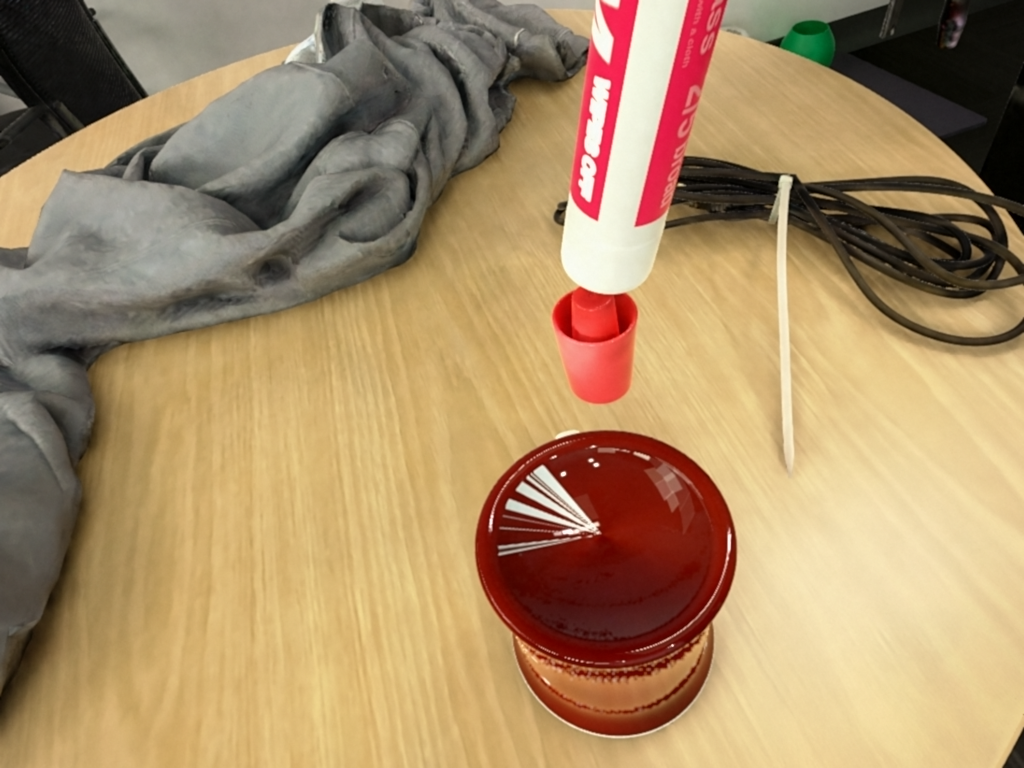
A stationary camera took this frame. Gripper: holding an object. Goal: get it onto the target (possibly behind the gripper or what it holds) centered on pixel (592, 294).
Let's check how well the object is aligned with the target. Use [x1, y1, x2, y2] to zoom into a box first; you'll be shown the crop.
[420, 120, 710, 410]
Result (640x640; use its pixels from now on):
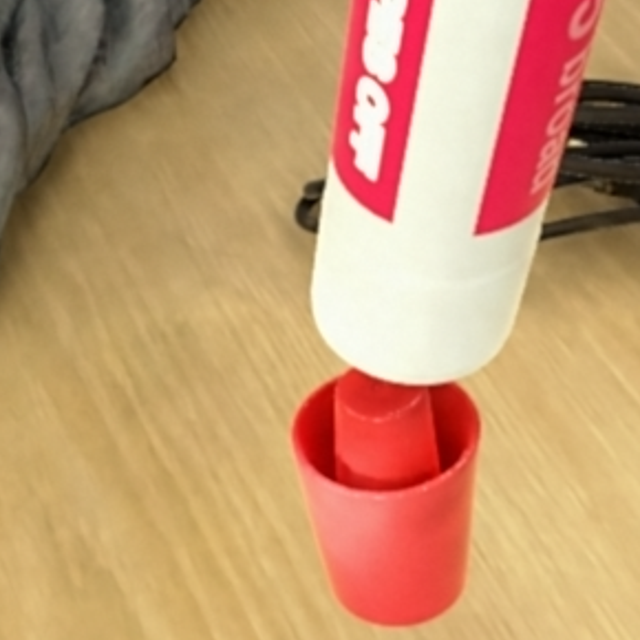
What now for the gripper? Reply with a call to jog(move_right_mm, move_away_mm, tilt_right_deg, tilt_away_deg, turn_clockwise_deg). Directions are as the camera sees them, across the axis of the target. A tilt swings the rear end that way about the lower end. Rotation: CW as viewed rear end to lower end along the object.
jog(-3.1, 1.4, -10, 6, 0)
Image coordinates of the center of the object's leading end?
(410, 311)
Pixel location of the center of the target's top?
(381, 385)
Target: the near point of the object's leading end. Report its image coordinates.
(413, 387)
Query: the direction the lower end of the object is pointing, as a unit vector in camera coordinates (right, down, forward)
[-0.03, 0.55, 0.84]
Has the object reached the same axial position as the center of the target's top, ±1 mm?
no
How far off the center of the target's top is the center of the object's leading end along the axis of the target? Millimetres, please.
10.1 mm
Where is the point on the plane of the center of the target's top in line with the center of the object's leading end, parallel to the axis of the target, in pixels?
(414, 392)
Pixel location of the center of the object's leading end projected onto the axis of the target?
(375, 304)
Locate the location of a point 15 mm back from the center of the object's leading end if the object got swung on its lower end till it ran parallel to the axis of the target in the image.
(403, 170)
